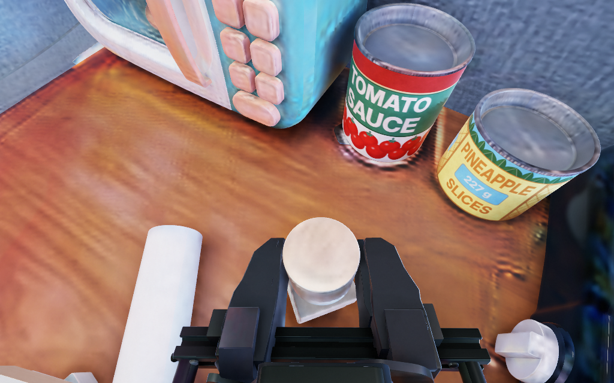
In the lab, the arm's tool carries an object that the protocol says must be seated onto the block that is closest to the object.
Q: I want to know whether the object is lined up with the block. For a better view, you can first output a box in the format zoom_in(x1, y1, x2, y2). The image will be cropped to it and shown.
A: zoom_in(230, 210, 390, 370)
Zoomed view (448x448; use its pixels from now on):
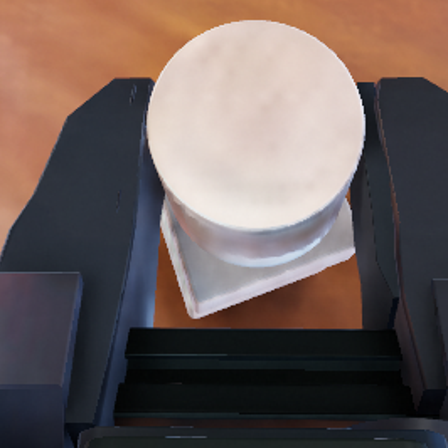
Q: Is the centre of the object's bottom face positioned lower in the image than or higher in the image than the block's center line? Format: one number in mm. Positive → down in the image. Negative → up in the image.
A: -0.3
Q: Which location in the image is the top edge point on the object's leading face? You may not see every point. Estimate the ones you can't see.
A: (253, 89)
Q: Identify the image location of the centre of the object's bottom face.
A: (255, 173)
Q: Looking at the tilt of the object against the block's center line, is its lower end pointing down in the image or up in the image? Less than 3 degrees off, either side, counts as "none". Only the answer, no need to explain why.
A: none
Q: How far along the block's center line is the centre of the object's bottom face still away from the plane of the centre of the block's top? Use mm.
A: Can't tell exactly when looking along the axis: probably 0 to 15 mm. A side view would help.
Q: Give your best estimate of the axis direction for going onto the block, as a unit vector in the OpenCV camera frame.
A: [-0.02, 0.50, 0.87]
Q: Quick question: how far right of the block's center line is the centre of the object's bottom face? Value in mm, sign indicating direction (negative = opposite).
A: -0.3
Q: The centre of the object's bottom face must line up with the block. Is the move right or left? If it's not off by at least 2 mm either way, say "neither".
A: neither
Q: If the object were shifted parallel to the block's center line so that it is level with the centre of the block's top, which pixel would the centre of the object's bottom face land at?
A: (251, 190)
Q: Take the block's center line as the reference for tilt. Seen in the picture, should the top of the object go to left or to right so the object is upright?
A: right
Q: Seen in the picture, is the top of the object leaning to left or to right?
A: left
